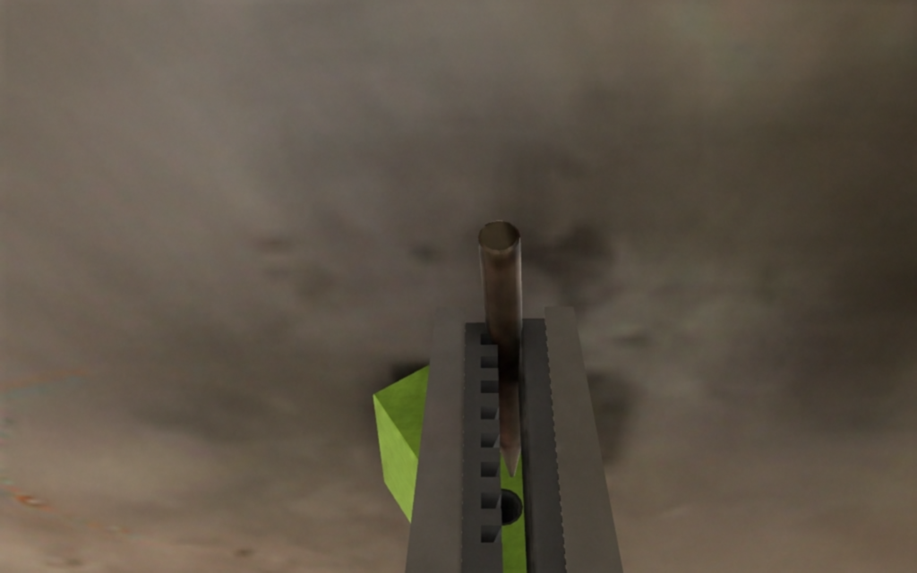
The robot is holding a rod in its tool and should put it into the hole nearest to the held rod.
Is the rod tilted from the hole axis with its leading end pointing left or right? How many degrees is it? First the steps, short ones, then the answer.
Leading end at (511, 475)
50 mm back along its center line: (503, 311)
If it were straight, that would be at (527, 270)
The difference has a component of 21.0 px left
At about 8.44 px/mm, that's 21.0 / 8.44 = 2.5 mm
Its tail end leans asin(2.5 / 50) = 3° that way, so its leading end points right
Answer: Right, 3°
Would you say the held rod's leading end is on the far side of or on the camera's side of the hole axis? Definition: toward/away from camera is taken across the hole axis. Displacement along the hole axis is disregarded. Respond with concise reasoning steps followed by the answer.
Leading end at (511, 475), hole at (502, 506)
Gap along the axis ≈ 3.9 mm
Pushed straight in, it lands at (511, 486)
Its miss has a component of 20.6 px away from the camera
Scale that way ≈ 5.59 px/mm
Offset = 20.6 / 5.59 = 3.7 mm
Answer: Far side
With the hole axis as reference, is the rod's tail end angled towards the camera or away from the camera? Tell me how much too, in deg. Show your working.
Leading end at (511, 475)
50 mm back along its center line: (503, 311)
If it were straight, that would be at (527, 270)
The difference has a component of 40.1 px towards the camera
At about 6.48 px/mm, that's 40.1 / 6.48 = 6.2 mm
Its tail end leans asin(6.2 / 50) = 7° that way, so its leading end points away from the camera
Answer: Towards, 7°
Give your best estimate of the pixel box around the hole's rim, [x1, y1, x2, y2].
[485, 491, 519, 522]
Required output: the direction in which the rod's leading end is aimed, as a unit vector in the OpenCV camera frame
[0.07, 0.54, 0.84]
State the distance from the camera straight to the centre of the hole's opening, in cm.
16.0 cm
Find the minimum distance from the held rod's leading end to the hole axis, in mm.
3.9 mm
